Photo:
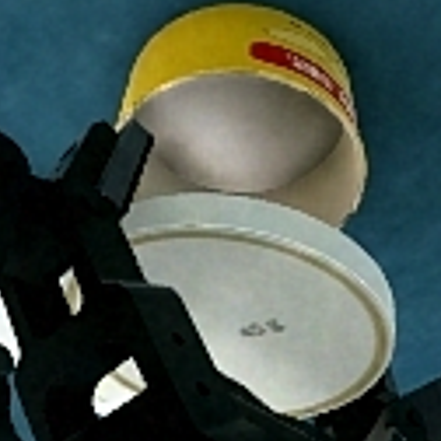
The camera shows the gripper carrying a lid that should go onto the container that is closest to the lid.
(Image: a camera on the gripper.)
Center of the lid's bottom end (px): [228, 311]
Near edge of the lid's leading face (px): [233, 194]
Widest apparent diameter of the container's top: 261 px
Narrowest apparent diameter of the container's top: 197 px
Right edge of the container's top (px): [366, 186]
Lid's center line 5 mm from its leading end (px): [225, 328]
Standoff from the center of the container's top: 44.6 mm
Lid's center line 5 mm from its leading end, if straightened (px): [227, 328]
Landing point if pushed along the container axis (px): [234, 184]
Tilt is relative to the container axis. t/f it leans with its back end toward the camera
false
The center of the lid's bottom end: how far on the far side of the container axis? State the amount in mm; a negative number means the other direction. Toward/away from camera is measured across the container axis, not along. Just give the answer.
1.4
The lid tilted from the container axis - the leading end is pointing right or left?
Right
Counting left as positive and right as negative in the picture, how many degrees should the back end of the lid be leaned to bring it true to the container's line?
-6°
